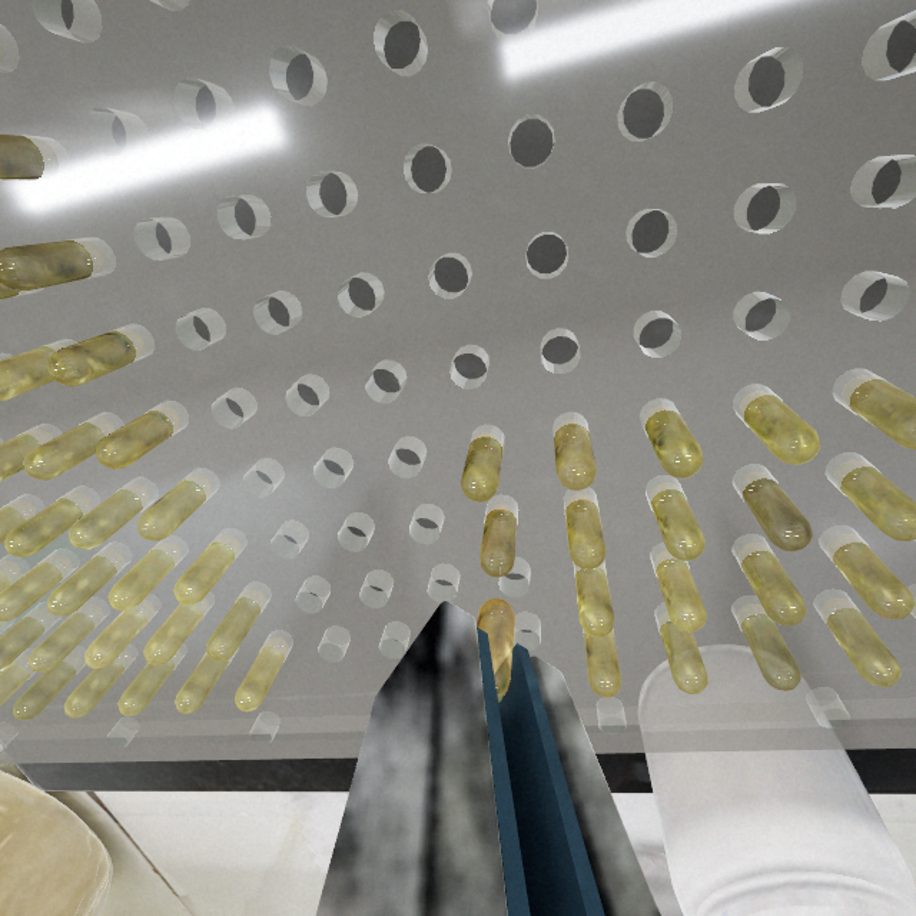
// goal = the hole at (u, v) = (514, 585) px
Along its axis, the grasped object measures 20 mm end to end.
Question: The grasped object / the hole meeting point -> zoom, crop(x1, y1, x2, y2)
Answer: crop(380, 470, 650, 740)
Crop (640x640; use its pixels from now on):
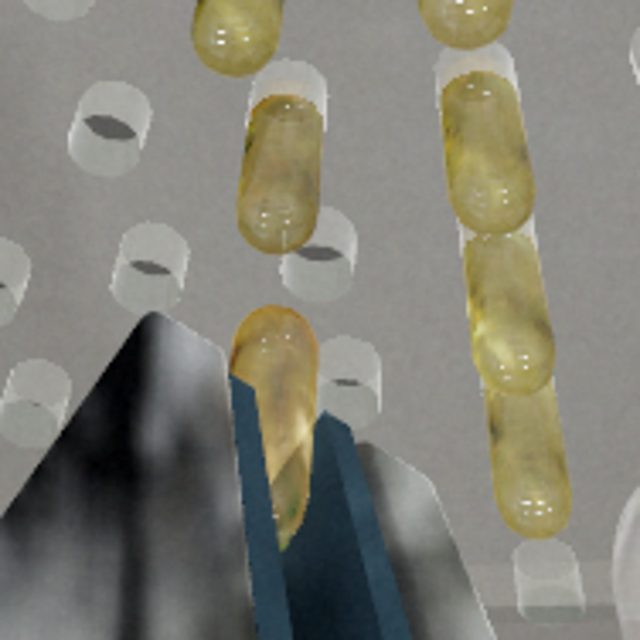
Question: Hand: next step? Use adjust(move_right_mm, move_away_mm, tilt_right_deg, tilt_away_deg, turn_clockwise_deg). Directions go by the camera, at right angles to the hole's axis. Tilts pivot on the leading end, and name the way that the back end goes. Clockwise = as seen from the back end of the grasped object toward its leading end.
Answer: adjust(2.8, 10.0, 0, 3, 0)
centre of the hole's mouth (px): (317, 274)
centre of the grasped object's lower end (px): (277, 320)
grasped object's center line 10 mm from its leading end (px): (267, 424)
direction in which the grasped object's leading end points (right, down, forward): [0.13, -0.41, 0.90]
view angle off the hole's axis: 40 degrees
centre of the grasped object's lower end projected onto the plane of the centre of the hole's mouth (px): (291, 177)
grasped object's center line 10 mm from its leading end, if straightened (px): (267, 429)
